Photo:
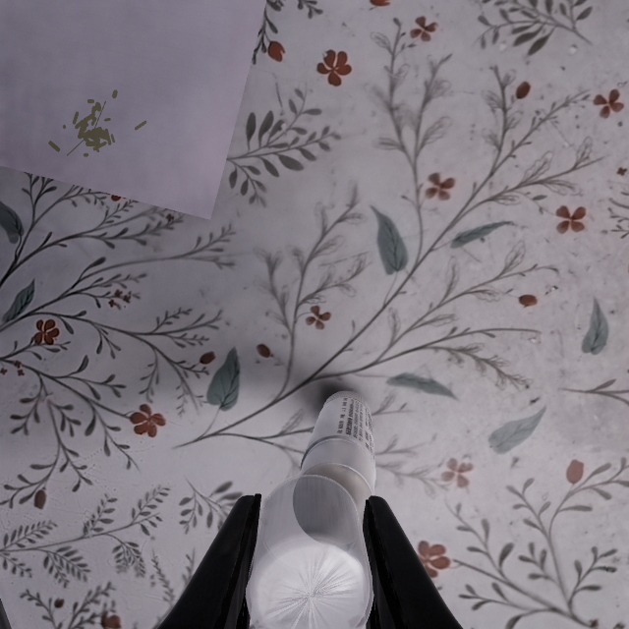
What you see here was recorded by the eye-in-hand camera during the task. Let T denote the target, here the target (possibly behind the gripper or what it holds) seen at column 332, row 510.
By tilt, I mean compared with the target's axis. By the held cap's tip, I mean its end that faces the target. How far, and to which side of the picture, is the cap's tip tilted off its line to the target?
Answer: 8° to the left

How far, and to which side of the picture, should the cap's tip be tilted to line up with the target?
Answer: 8° to the right

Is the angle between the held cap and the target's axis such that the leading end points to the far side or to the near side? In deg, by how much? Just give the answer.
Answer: Far side, 2 degrees

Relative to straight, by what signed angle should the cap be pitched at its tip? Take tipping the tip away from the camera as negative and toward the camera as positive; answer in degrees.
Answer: +2°

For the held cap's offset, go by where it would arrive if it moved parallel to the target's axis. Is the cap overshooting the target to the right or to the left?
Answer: left

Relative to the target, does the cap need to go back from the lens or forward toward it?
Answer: Forward toward the lens, 1 mm.

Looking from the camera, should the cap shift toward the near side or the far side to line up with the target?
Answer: Near side
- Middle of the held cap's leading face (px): (309, 524)
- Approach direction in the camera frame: [0.12, -0.03, 0.99]
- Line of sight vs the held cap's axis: 30 degrees
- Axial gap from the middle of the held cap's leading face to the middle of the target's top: 7 mm
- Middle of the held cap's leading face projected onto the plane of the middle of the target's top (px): (312, 510)
